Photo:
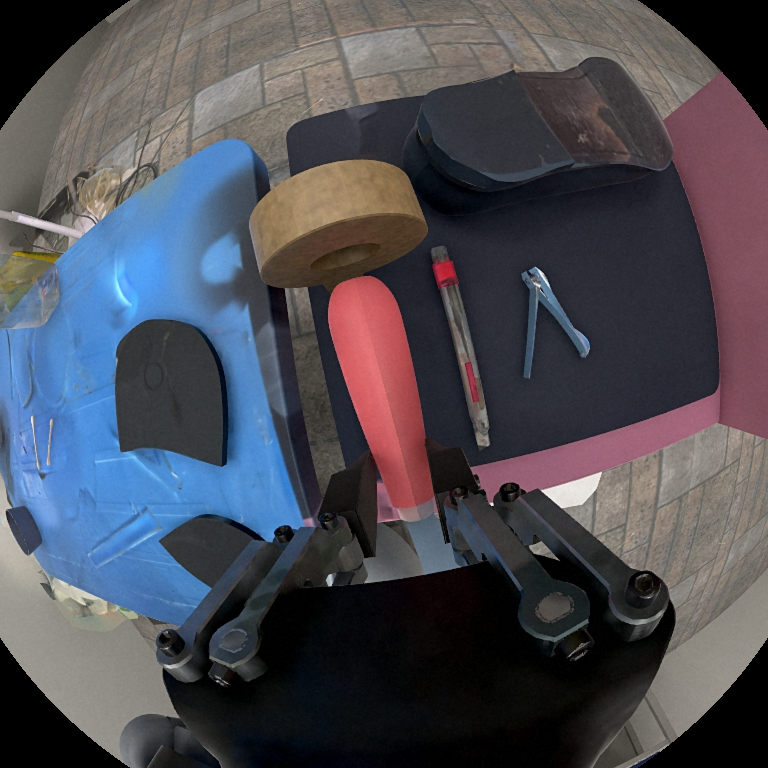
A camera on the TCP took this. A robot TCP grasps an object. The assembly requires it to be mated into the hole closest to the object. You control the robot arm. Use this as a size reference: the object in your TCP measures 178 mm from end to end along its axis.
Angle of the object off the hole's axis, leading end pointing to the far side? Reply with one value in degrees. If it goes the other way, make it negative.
2
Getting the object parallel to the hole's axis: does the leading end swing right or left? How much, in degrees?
1 degree left
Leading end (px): (353, 281)
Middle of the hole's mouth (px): (345, 256)
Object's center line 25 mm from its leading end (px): (369, 335)
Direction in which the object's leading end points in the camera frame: [-0.28, -0.96, -0.06]
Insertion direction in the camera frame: [-0.29, -0.95, -0.10]
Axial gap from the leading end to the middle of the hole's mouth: 10.5 mm
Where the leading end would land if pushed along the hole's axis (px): (347, 259)
